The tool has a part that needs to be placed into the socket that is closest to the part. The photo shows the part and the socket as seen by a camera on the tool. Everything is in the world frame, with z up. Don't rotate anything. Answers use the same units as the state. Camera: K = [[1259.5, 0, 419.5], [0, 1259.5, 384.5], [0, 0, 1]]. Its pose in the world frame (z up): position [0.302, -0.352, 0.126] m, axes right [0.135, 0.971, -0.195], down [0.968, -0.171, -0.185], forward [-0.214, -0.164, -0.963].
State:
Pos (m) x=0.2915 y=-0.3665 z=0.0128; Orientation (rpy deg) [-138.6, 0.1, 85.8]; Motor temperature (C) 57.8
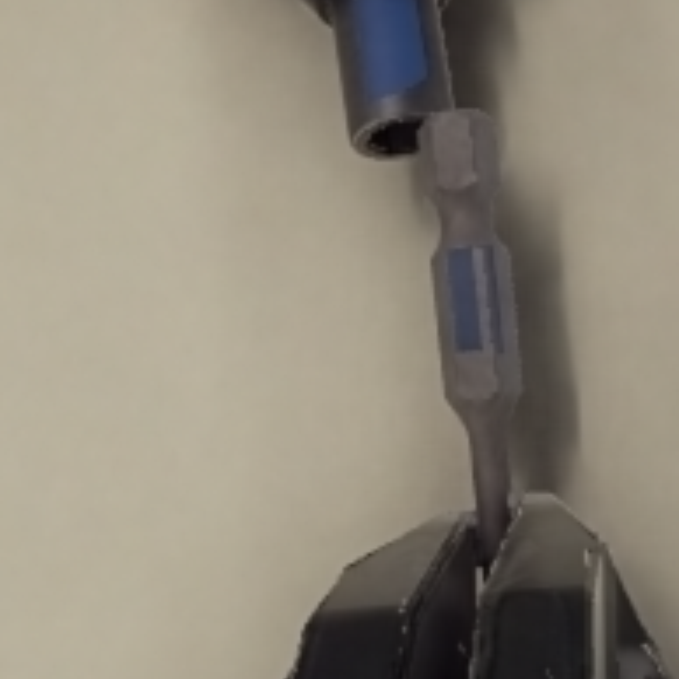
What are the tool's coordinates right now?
x=0.2915 y=-0.3665 z=0.0128
